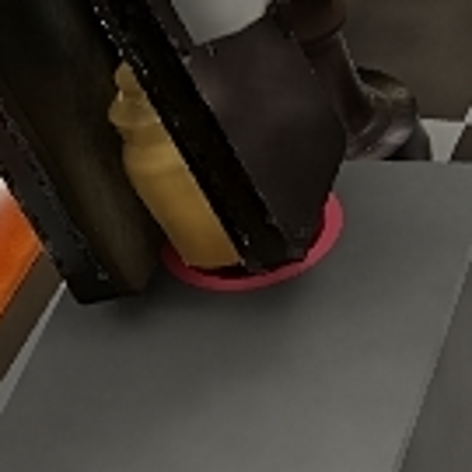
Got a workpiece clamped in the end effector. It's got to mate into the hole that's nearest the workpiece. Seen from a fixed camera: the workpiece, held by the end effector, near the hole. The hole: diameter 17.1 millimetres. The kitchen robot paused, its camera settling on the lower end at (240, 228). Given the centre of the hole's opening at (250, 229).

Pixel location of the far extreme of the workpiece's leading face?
(233, 196)
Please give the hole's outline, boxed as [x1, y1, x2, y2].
[175, 183, 325, 278]
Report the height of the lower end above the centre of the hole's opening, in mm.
2.0
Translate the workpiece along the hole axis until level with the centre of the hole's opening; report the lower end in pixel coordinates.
(243, 242)
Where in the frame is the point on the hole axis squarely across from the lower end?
(247, 215)
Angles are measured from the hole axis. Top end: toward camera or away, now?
away
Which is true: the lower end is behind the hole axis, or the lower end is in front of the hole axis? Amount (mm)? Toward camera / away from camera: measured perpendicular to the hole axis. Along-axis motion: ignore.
2.0 mm in front
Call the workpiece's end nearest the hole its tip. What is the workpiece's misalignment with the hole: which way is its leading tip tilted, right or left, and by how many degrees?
Right, 13 degrees
